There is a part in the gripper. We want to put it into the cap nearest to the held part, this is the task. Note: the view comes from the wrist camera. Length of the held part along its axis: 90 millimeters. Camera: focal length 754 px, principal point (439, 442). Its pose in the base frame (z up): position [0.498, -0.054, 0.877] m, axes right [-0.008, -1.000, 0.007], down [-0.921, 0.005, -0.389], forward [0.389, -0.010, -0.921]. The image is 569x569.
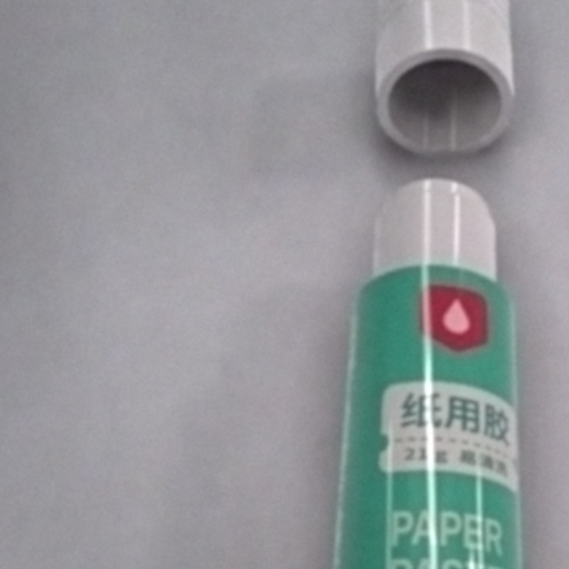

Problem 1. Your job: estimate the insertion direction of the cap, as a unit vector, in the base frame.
[1.00, 0.00, 0.00]
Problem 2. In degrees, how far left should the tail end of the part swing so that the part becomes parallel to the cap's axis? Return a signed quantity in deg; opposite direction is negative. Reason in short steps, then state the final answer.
Leading end at (435, 217)
50 mm back along its center line: (429, 501)
If it were straight, that would be at (438, 503)
The difference has a component of 8.6 px left
At about 7.17 px/mm, that's 8.6 / 7.17 = 1.2 mm
Its tail end leans asin(1.2 / 50) = 1° that way, so its leading end points right
So: -1
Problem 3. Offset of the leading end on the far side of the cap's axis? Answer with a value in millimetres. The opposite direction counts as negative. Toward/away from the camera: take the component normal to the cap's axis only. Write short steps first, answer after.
Leading end at (435, 217), cap at (444, 107)
Gap along the axis ≈ 26.9 mm
Pushed straight in, it lands at (434, 96)
Its miss has a component of 11.1 px toward the camera
Scale that way ≈ 4.43 px/mm
Offset = 11.1 / 4.43 = 2.5 mm
So: -2.5
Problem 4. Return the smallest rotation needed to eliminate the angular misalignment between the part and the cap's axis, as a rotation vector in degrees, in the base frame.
[0, -1, 1]
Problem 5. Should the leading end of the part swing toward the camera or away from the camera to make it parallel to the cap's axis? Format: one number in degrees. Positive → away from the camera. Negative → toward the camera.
-1
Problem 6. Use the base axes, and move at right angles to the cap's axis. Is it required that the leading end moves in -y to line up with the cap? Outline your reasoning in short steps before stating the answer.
Move right ≈ 1.8 mm, along [0.00, -1.00, 0.02]
Move away from the camera ≈ 2.5 mm, along [0.00, -0.02, -1.00]
y: 1.8 × -1.0 + 2.5 × -0.02 = -1.8 mm
So: yes
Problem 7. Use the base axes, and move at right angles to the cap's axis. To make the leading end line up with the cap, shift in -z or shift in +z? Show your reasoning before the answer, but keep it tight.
Move right ≈ 1.8 mm, along [0.00, -1.00, 0.02]
Move away from the camera ≈ 2.5 mm, along [0.00, -0.02, -1.00]
z: 1.8 × 0.02 + 2.5 × -1.0 = -2.5 mm
So: -z
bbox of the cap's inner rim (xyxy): [387, 58, 502, 150]
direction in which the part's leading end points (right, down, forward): [0.02, -0.91, 0.41]
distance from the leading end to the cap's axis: 3.1 mm
